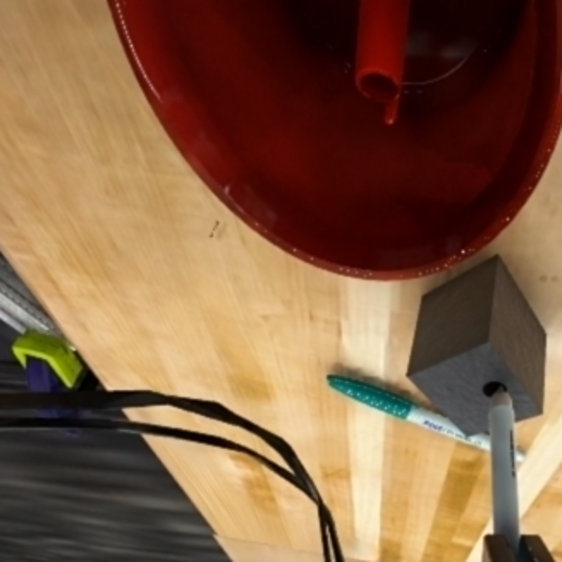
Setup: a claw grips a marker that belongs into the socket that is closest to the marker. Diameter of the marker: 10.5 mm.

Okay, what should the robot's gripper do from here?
Tilt the marker's back end 6 degrees left, pivoting on its leading end. Move the marker 2.4 mm left and 4.5 mm away from the camera. Then push it straight in.

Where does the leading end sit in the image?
(500, 385)

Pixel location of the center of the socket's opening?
(494, 389)

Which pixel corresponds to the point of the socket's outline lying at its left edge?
(482, 389)

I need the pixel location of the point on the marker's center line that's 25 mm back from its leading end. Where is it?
(502, 432)

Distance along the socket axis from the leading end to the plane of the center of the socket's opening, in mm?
1.4 mm

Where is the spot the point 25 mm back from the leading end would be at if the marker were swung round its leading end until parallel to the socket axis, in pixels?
(495, 432)

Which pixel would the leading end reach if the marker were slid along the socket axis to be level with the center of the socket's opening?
(500, 383)
